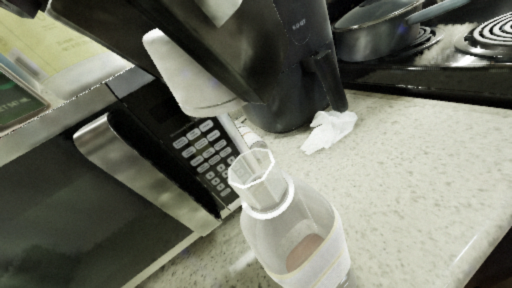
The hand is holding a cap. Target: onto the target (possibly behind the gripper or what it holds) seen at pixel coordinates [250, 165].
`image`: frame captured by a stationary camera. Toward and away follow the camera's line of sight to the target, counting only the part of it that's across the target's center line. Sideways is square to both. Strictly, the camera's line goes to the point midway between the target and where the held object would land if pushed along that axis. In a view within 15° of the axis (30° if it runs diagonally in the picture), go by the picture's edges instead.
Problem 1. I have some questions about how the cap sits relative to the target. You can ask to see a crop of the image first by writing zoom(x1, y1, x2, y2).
zoom(140, 10, 340, 210)
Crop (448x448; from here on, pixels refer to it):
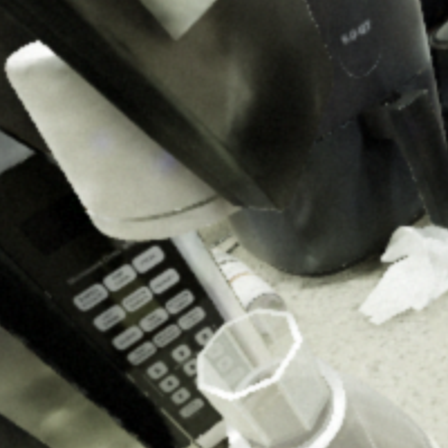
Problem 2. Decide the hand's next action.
Swing the cap's rear end 7° left and 11° to the far side, pivoting on its bottom. Shift the cap 6.4 mm left. Then push it straight on.
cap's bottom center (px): x=185, y=185
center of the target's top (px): x=246, y=349
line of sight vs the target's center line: 50°
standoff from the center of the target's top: 37.1 mm
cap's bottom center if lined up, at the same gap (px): x=151, y=204
